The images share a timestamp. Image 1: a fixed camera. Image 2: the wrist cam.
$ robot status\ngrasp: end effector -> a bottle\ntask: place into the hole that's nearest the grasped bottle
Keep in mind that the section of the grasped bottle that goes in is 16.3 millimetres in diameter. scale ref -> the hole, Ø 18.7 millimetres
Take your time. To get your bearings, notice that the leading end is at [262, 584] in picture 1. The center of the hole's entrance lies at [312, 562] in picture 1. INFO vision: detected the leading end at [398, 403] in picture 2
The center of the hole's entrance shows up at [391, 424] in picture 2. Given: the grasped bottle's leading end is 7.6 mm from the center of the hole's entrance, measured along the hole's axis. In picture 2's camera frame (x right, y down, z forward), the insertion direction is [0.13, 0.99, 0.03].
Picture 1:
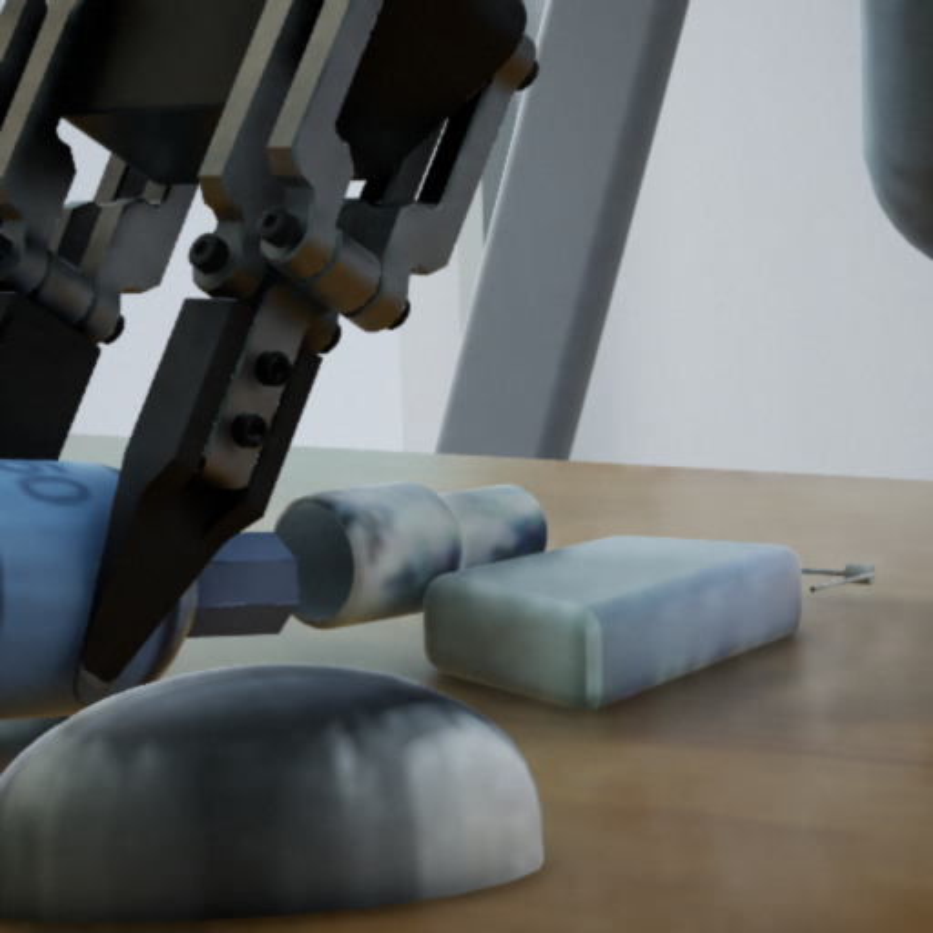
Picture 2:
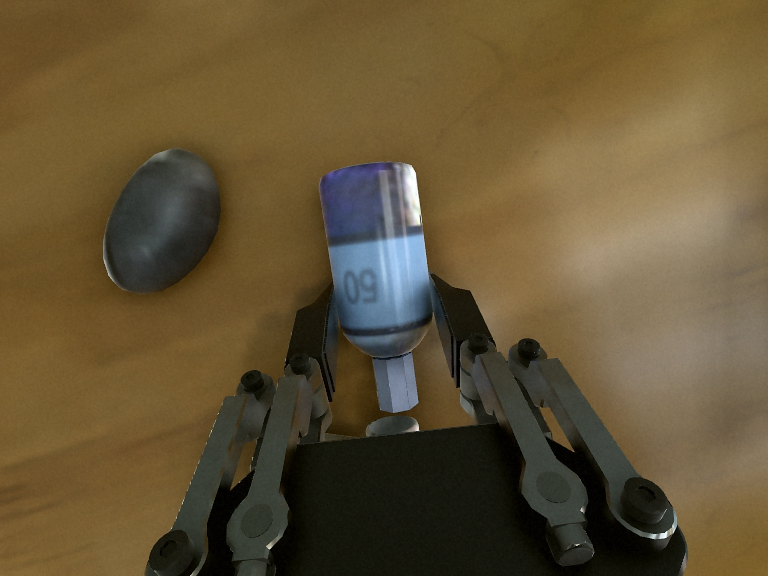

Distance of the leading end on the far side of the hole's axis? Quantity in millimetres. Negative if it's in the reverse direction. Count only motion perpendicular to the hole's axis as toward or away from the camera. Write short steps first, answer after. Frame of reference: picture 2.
Picture 2: leading end at [398, 403], hole at [391, 424]
Picture 1: leading end at [262, 584], hole at [312, 562]
Let g be the gap along the axis, d the offset away from picture 2's camera, and s the offset to the right in picture 2
s ≈ 3.9 mm
In picture 2 it looks 8.1 mm out along the axis: 0.93 g + 0.36 d = 8.1
In picture 1 it looks 2.2 mm across the axis (down is positive): 0.99 d - 0.16 s = 2.2
Solving: g = 7.6 mm, d = 2.9 mm
Answer: 2.9
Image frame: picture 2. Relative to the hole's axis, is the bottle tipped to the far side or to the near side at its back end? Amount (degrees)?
6 degrees to the near side
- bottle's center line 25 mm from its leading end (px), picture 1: [146, 586]
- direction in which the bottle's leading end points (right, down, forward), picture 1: [0.67, 0.01, 0.74]
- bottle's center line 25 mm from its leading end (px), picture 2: [390, 346]
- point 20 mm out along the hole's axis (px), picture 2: [385, 377]
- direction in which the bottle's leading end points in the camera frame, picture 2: [0.14, 0.98, 0.13]
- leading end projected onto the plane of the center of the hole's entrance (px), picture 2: [400, 420]
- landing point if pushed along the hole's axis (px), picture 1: [296, 578]
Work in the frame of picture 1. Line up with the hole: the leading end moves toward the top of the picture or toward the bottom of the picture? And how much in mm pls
2.2 mm up
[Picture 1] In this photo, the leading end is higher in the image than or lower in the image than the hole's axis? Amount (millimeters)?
2.2 mm lower
